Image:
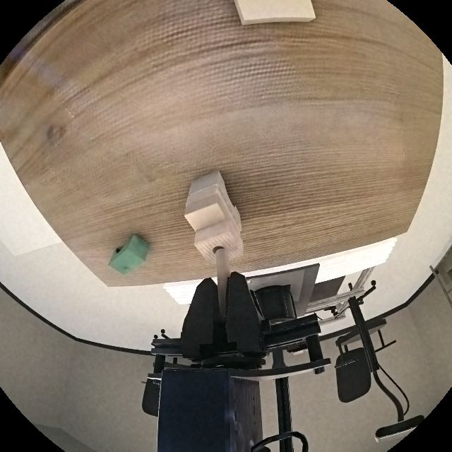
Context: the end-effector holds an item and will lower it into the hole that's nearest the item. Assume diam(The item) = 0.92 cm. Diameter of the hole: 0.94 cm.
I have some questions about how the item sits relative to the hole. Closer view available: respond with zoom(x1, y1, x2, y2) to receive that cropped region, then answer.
zoom(150, 210, 250, 310)
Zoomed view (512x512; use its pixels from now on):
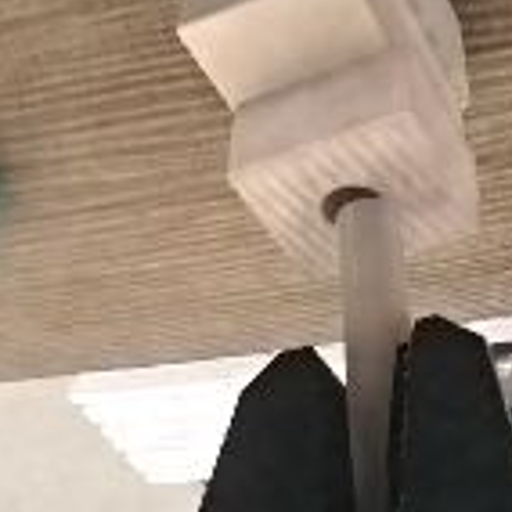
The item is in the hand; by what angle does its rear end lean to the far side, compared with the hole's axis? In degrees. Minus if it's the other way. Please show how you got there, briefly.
If it were straight, the item would be seen about 49° from end-on
It's seen about 56° from end-on
Its rear end leans 56 - 49 = 7° to the far side, so its leading end points to the near side
Answer: 7
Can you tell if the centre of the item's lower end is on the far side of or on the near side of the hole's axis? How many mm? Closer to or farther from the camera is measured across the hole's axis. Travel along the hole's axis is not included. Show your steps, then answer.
Leading end at (368, 215), hole at (353, 209)
Gap along the axis ≈ 6.2 mm
Pushed straight in, it lands at (367, 183)
Its miss has a component of 25.1 px to the near side
Scale that way ≈ 4.46 px/mm
Offset = 25.1 / 4.46 = 5.6 mm
Answer: 5.6 mm to the near side
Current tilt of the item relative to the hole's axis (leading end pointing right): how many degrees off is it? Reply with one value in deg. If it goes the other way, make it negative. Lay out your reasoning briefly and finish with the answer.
Leading end at (368, 215)
30 mm back along its center line: (384, 406)
If it were straight, that would be at (371, 394)
The difference has a component of 12.3 px right
At about 7.95 px/mm, that's 12.3 / 7.95 = 1.5 mm
Its rear end leans asin(1.5 / 30) = 3° that way, so its leading end points left
Answer: -3
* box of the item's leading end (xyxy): [336, 196, 399, 232]
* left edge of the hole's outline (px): (321, 209)
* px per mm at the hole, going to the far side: 4.3
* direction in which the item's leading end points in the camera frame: [-0.08, -0.74, 0.67]
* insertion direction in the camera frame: [-0.03, -0.66, 0.75]
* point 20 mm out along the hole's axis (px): (353, 316)
